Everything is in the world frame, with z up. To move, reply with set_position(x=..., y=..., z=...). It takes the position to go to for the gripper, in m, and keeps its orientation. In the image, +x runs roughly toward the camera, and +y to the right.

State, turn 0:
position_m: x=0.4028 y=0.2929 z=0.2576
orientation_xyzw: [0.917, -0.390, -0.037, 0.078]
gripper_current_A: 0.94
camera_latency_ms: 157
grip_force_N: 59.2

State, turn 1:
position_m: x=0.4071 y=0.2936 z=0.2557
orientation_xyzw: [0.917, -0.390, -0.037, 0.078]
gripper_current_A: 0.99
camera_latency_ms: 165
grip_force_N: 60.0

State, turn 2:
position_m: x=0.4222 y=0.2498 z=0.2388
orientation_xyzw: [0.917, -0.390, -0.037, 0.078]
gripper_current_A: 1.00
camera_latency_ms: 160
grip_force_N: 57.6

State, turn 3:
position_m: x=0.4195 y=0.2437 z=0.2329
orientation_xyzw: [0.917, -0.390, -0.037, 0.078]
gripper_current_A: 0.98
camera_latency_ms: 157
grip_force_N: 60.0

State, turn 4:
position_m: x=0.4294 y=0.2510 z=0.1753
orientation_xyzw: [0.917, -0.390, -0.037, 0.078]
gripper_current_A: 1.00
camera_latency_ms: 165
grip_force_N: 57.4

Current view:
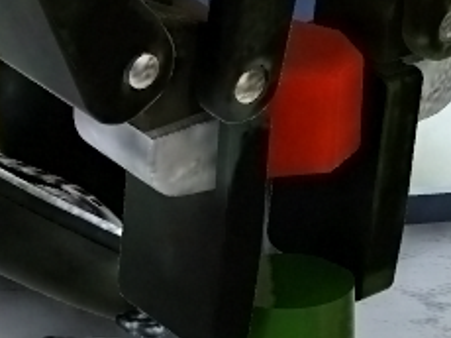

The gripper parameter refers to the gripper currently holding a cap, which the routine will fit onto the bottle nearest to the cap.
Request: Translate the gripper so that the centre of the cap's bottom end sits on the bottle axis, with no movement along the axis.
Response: set_position(x=0.4302, y=0.2530, z=0.1753)
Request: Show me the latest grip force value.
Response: 57.4 N
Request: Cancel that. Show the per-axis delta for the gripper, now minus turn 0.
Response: x=0.0266 y=-0.0419 z=-0.0823
